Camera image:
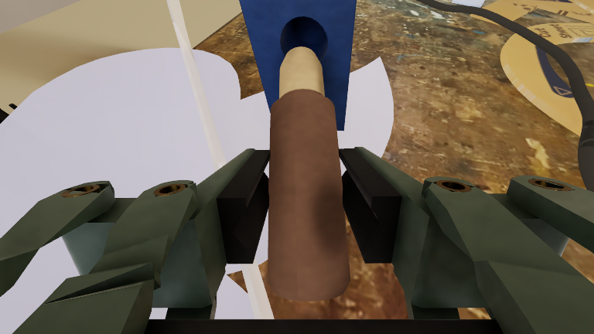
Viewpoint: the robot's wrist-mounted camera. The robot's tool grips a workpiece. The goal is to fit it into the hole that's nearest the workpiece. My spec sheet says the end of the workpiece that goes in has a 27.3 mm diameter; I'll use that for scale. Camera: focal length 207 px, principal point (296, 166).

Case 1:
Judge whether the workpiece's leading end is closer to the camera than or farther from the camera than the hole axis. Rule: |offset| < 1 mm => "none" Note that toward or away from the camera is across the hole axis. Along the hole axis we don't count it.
Farther

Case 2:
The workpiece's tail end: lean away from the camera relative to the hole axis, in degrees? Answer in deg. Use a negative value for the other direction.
14

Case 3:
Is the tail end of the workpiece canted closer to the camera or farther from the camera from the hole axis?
Farther
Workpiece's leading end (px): (300, 58)
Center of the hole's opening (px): (303, 44)
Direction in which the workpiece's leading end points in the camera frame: [-0.03, -0.96, 0.27]
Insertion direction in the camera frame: [0.20, -0.81, 0.56]
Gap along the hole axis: 9 mm
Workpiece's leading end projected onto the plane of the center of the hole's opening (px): (303, 50)
